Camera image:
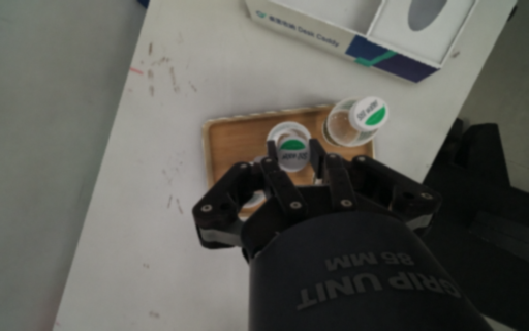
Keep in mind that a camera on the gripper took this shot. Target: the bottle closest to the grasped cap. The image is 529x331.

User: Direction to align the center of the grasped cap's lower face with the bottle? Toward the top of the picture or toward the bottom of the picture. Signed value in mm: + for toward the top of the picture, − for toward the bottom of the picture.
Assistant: 11
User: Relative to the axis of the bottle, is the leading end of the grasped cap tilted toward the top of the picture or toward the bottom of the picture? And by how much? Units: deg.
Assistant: down, 11 degrees
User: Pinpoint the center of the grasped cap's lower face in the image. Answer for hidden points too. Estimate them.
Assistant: (291, 155)
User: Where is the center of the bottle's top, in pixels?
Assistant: (284, 143)
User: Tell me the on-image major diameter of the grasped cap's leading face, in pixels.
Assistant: 34 px
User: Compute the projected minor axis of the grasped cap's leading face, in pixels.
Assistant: 33 px
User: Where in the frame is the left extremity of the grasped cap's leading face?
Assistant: (274, 154)
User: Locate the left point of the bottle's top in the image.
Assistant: (271, 143)
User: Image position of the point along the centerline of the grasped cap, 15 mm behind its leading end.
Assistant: (293, 152)
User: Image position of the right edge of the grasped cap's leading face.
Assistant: (308, 155)
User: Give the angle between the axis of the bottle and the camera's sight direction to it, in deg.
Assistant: 5 degrees
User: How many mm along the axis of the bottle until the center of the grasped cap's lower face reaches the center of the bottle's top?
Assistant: Unclear from nearly end-on: about 2 to 25 mm. A side view would settle it.
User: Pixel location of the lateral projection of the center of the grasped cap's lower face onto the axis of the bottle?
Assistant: (283, 143)
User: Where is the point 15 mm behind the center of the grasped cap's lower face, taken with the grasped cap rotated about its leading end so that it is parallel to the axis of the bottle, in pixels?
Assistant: (290, 155)
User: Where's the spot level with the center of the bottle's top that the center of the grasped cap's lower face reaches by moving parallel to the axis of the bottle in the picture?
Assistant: (291, 154)
